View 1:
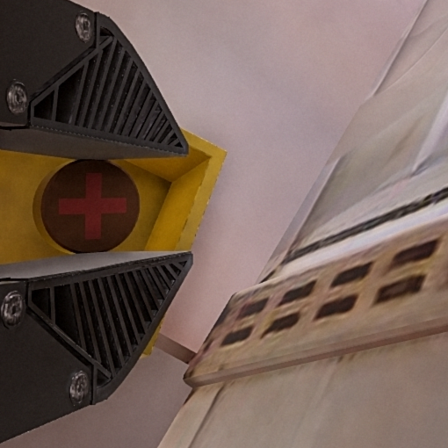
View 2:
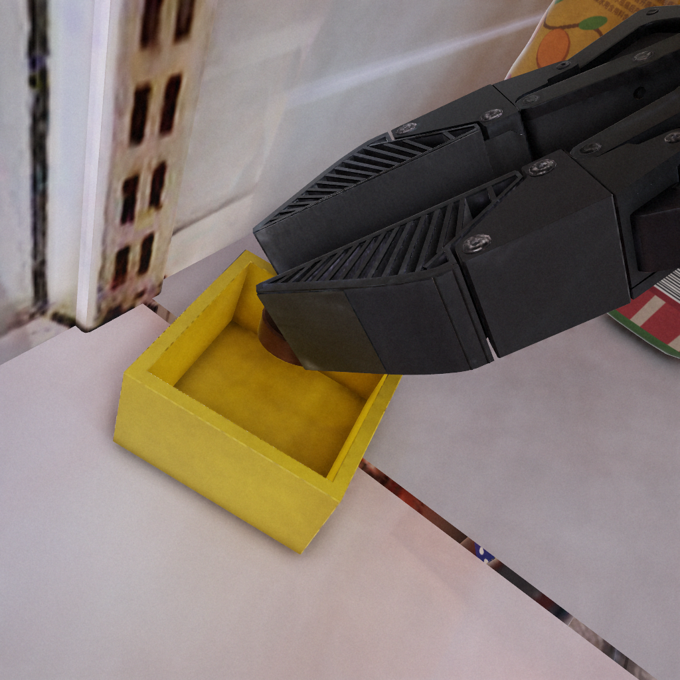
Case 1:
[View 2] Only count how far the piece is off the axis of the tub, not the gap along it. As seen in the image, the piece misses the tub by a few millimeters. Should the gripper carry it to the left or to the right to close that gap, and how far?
To the left, 1.0 mm
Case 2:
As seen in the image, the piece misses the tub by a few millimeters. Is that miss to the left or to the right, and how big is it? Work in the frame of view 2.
To the right, 1.0 mm
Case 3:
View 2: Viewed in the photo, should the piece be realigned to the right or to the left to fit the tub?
Left
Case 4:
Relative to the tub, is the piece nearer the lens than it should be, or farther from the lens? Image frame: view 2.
Farther
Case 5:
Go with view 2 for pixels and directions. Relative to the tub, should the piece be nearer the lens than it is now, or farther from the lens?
Nearer
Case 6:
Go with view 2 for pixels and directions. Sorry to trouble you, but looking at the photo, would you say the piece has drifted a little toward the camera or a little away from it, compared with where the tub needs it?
away
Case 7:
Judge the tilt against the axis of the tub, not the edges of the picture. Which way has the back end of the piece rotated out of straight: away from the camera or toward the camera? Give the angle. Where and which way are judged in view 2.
Away from the camera, 11.6°
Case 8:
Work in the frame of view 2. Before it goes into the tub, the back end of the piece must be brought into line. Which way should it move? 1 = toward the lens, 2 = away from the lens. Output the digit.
1
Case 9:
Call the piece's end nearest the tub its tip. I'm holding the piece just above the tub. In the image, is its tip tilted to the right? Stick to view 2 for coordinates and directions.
Yes
